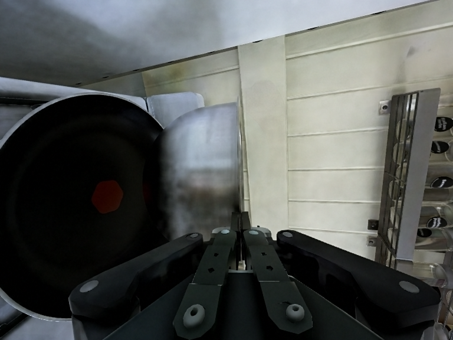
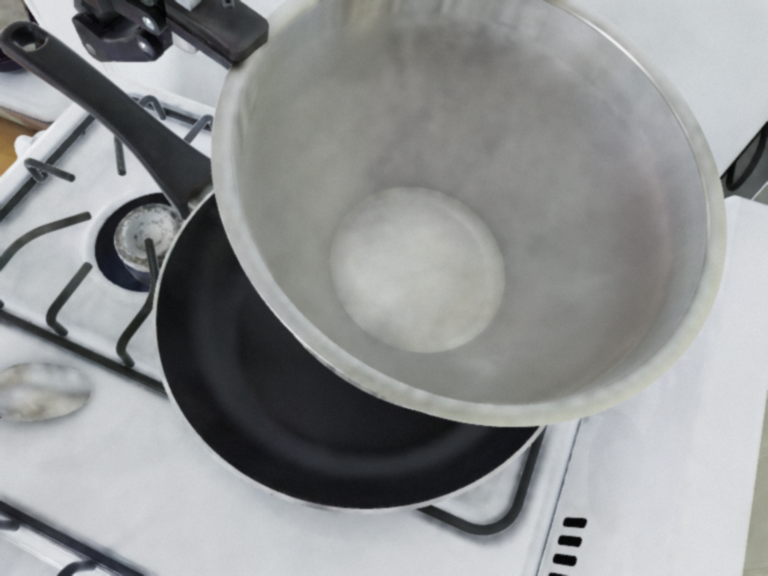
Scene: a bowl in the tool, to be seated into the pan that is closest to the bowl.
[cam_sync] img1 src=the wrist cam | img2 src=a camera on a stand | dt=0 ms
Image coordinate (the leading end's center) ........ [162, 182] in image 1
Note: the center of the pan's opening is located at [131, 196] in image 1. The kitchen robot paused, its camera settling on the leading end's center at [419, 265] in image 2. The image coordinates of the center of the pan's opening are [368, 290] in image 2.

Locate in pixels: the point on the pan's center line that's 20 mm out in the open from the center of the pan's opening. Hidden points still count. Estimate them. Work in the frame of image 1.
[143, 196]
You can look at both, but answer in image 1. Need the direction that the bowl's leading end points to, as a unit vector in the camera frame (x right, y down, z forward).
[-0.99, 0.03, 0.10]
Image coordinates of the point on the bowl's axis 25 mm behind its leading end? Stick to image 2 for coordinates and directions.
[430, 247]
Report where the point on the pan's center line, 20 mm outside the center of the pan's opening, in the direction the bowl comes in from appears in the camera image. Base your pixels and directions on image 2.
[368, 274]
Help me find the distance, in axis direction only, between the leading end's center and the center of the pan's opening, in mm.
33
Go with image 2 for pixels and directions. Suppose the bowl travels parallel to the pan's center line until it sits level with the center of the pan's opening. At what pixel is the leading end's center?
[415, 292]
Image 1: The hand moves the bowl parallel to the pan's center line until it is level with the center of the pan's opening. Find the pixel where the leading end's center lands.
[144, 182]
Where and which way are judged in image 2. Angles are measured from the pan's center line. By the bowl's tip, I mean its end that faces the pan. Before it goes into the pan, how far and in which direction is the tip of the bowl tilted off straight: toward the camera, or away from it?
7° away from the camera
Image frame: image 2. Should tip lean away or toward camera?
toward
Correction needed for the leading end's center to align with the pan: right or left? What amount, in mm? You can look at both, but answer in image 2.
30 mm left
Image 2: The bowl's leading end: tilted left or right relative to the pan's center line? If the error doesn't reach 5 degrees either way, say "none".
Left
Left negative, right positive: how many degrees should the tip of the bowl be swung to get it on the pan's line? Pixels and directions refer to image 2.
10°
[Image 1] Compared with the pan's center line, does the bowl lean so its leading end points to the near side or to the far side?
Near side
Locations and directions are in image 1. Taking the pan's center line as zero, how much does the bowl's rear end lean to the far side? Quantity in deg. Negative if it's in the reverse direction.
12
